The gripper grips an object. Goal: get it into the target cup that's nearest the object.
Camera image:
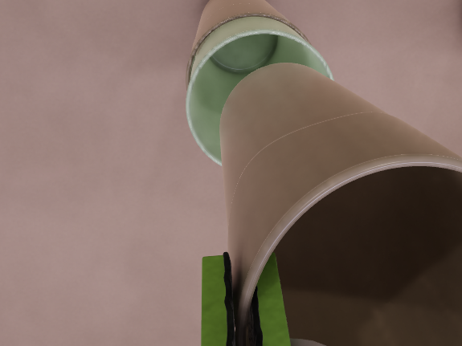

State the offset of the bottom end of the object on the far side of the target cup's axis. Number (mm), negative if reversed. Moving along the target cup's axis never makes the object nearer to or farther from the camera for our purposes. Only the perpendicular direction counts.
-0.7
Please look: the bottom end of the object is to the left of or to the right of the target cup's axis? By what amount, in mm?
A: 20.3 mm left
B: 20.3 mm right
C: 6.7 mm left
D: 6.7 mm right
D
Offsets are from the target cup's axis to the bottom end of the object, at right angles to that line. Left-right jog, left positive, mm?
6.7 mm
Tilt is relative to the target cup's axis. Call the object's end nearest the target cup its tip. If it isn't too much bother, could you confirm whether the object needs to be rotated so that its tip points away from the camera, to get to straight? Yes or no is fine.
No
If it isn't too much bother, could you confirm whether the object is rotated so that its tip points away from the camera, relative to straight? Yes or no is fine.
Yes
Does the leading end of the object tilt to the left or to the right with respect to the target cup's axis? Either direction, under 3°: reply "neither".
left
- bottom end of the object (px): (282, 124)
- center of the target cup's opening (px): (262, 104)
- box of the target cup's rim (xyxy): [190, 34, 333, 171]
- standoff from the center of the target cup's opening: 37.1 mm
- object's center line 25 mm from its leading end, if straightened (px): (290, 145)
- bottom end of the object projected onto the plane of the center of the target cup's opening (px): (273, 99)
